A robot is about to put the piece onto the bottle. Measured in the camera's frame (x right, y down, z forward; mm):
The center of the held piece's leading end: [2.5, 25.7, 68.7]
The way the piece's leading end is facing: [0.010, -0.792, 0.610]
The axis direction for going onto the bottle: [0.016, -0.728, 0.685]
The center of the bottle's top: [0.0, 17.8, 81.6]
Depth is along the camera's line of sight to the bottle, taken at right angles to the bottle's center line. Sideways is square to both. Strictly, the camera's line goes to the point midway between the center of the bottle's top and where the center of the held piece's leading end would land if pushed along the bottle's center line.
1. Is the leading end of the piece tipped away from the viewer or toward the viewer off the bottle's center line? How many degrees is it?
6° toward
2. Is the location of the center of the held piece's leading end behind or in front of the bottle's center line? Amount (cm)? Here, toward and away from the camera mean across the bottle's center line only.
0.39 cm in front
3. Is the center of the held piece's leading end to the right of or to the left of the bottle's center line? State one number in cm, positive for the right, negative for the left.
+0.28
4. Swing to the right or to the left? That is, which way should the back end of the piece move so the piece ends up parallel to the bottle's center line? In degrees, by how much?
0°
